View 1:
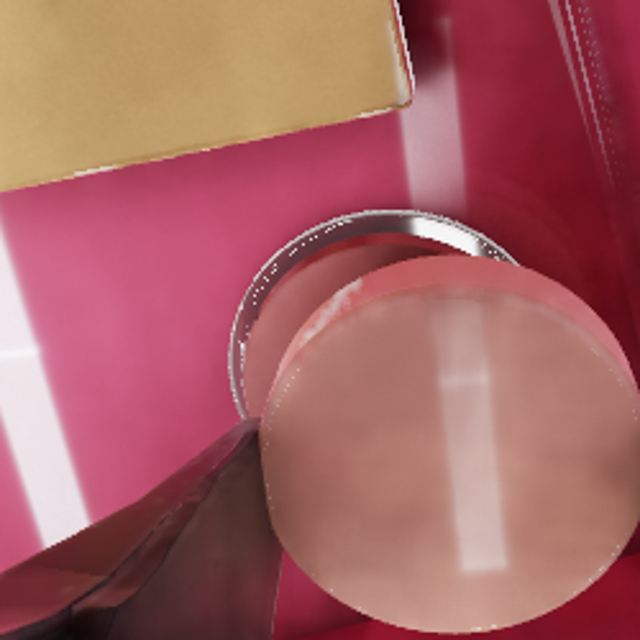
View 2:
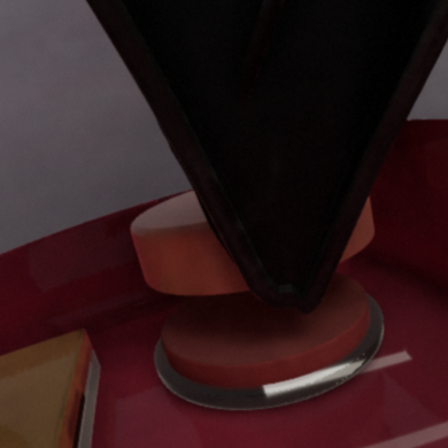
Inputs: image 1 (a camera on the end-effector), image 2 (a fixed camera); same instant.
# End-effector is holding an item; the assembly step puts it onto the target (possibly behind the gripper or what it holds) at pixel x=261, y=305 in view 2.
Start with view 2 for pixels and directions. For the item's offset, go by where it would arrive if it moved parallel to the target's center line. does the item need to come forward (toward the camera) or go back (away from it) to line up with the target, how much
forward, 10 mm
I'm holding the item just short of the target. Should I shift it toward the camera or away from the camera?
I should shift it toward the camera.
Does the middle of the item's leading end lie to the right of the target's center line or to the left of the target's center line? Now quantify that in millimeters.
Right, 2 mm
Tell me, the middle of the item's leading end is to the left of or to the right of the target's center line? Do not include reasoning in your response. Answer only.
Right
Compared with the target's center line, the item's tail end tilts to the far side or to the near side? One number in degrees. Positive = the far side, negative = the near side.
-0.5
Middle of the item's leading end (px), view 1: (455, 432)
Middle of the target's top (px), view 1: (393, 388)
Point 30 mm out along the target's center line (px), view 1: (383, 484)
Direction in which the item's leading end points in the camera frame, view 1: [-0.02, -0.40, 0.91]
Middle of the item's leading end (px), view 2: (257, 244)
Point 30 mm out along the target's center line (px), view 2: (233, 176)
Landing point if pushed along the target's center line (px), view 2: (266, 288)
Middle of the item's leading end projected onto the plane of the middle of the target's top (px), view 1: (454, 398)
